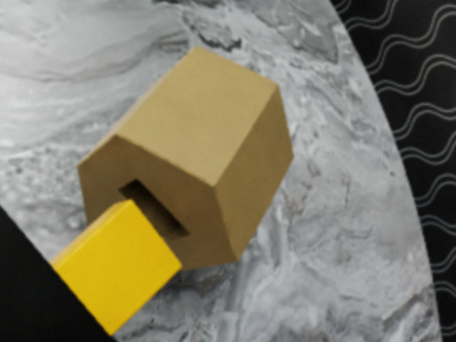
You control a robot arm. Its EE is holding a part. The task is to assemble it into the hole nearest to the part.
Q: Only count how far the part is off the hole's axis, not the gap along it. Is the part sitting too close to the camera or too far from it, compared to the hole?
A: Too close
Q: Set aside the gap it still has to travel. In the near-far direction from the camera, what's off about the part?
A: It's too near the camera.
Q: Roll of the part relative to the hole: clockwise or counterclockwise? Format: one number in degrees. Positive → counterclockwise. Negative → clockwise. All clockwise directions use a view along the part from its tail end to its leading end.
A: -1
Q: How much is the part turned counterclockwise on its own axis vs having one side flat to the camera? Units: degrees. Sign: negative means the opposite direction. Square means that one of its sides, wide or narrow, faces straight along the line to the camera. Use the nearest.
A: -15
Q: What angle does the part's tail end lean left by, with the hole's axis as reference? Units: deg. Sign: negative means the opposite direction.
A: 9
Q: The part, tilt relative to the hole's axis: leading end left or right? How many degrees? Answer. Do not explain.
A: right, 9°
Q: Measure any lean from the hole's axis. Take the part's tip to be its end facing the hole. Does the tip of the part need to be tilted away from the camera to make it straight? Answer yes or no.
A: yes
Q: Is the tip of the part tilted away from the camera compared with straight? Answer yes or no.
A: no
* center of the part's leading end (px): (149,233)
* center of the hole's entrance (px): (153,211)
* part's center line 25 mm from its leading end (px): (93,285)
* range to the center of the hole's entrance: 16.6 cm
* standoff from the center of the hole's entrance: 17.1 mm
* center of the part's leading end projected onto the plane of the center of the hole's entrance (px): (175,197)
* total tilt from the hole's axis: 11°
